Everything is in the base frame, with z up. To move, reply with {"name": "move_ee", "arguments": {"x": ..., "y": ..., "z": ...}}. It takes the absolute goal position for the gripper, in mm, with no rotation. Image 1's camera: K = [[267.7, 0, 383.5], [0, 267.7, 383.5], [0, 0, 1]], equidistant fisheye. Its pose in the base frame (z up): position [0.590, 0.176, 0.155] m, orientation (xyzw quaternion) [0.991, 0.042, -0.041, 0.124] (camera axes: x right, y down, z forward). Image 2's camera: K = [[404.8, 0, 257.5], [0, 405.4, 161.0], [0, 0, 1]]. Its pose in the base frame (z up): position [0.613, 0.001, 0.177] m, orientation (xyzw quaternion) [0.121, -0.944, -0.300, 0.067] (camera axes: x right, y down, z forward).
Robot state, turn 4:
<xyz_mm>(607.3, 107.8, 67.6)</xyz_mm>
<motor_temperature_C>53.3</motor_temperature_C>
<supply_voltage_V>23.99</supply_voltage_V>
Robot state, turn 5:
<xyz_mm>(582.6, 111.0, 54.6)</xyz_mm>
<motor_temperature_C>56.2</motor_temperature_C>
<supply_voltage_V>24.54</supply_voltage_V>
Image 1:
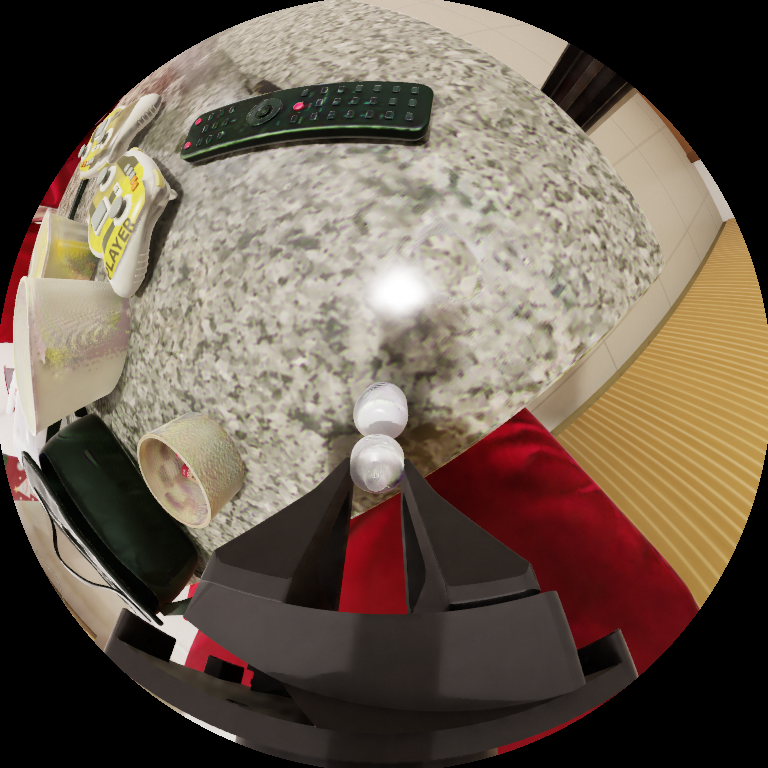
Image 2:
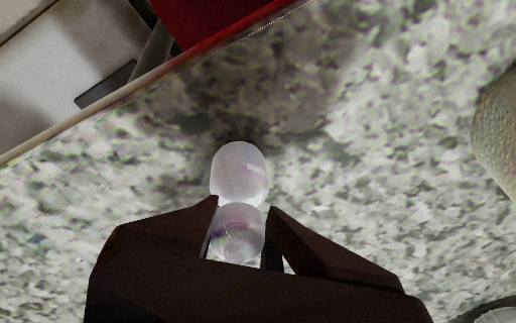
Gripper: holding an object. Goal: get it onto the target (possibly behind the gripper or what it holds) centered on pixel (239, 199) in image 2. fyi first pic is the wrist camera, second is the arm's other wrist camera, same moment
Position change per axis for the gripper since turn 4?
(-24.7, 3.2, -13.0)
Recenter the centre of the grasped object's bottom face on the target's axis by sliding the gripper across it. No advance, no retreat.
{"name": "move_ee", "arguments": {"x": 580.0, "y": 117.9, "z": 54.6}}
